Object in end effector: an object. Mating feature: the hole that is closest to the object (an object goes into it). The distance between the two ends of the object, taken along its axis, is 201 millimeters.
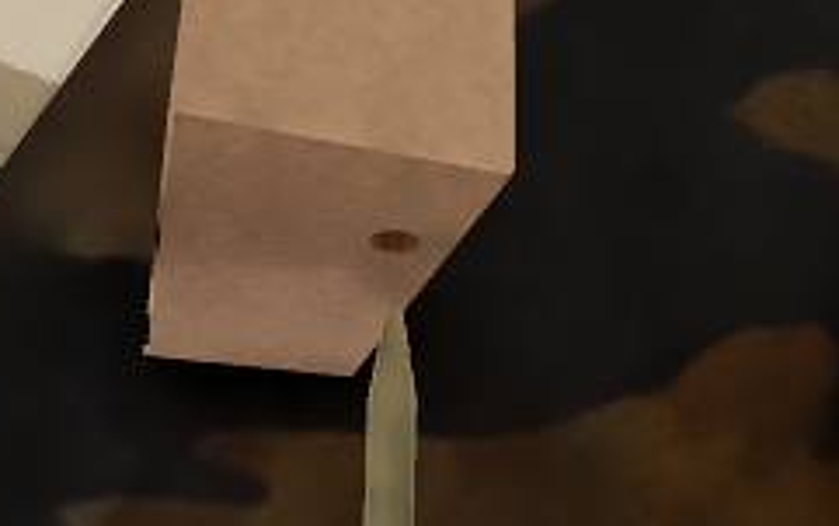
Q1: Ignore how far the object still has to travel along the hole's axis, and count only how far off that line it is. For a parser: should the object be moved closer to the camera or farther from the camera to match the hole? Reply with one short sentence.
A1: It should be moved farther from the camera.
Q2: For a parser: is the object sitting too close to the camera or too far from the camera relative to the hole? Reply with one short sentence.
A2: It is too close to the camera.
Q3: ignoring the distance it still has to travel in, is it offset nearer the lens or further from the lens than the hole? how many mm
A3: nearer the lens, 5 mm
